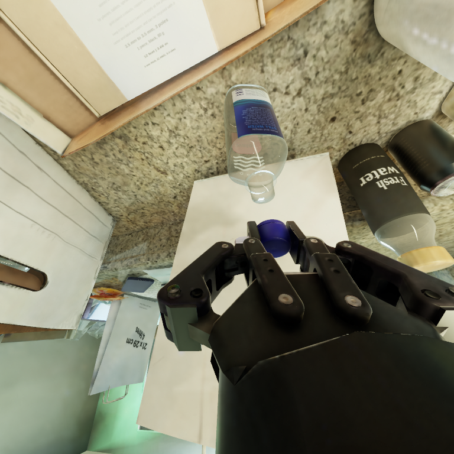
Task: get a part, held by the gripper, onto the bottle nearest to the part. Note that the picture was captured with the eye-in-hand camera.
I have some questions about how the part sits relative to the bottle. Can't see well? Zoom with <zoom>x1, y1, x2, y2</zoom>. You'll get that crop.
<zoom>200, 150, 320, 270</zoom>
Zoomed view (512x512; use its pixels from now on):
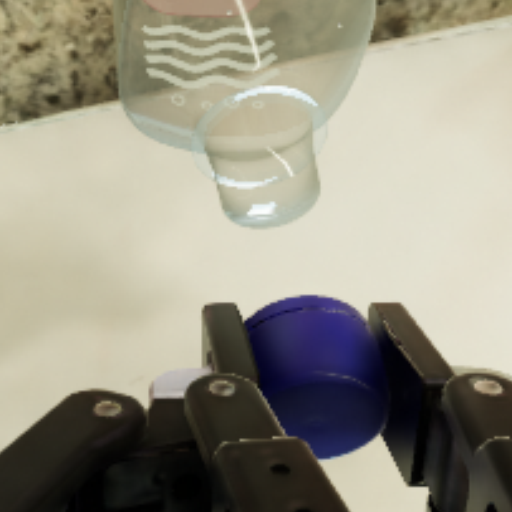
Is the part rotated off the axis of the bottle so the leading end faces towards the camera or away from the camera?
Away
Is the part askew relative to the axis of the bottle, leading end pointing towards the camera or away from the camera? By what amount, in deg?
Away, 12 deg
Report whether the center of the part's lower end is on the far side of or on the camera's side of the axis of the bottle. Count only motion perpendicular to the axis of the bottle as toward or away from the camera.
Far side
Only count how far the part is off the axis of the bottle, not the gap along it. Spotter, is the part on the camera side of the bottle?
No
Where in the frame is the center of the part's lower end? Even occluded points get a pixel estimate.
(300, 341)
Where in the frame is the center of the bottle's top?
(270, 197)
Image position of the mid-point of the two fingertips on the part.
(297, 341)
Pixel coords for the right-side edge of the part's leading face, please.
(370, 328)
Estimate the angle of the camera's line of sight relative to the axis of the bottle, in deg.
50 deg
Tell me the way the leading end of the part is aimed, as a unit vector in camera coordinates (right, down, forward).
[0.02, -0.72, 0.69]
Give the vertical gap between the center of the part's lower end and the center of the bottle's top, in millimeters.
37.1 mm
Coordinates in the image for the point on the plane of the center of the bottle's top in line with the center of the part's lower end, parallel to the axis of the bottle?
(272, 207)
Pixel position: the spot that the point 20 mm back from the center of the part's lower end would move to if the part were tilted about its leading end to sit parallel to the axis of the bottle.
(317, 427)
